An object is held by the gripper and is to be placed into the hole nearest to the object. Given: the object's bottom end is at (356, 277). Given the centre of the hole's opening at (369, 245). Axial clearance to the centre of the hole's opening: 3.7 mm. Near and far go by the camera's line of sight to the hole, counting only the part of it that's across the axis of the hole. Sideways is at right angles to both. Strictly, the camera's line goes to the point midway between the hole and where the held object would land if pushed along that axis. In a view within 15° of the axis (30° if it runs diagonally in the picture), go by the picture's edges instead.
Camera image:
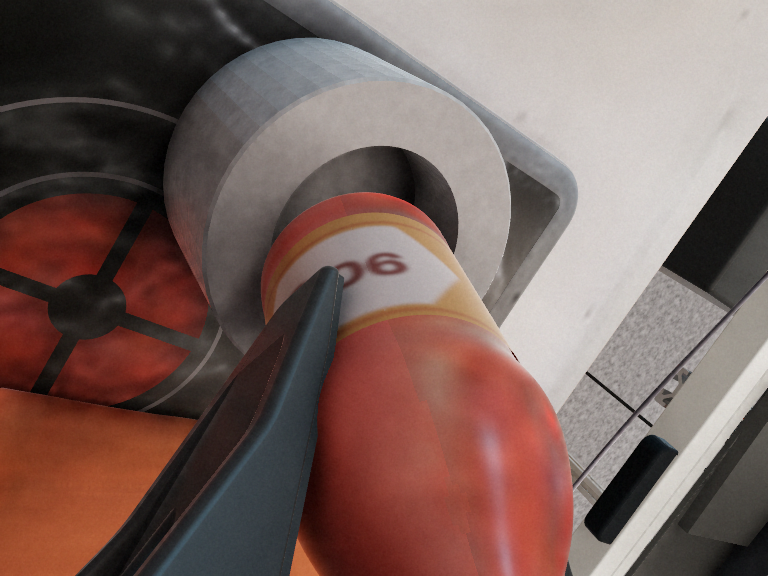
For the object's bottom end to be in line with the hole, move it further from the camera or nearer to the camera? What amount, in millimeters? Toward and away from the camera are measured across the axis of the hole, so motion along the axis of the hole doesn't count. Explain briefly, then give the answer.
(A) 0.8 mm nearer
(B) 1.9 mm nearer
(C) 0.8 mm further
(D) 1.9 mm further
Leading end at (356, 277), hole at (369, 245)
Gap along the axis ≈ 3.7 mm
Pushed straight in, it lands at (349, 269)
Its miss has a component of 3.8 px further from the camera
Scale that way ≈ 4.6 px/mm
Offset = 3.8 / 4.6 = 0.8 mm
Answer: A
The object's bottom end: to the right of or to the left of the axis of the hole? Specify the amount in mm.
left, 5.7 mm
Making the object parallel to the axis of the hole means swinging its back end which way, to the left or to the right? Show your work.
Leading end at (356, 277)
50 mm back along its center line: (421, 460)
If it were straight, that would be at (501, 440)
The difference has a component of 70.4 px to the left
At about 7.87 px/mm, that's 70.4 / 7.87 = 8.9 mm
Its back end leans asin(8.9 / 50) = 10° that way, so its leading end points to the right
Answer: right
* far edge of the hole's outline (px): (423, 303)
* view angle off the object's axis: 29°
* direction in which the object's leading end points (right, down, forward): [-0.19, -0.47, 0.86]
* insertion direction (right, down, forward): [-0.40, -0.43, 0.81]
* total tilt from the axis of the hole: 13°
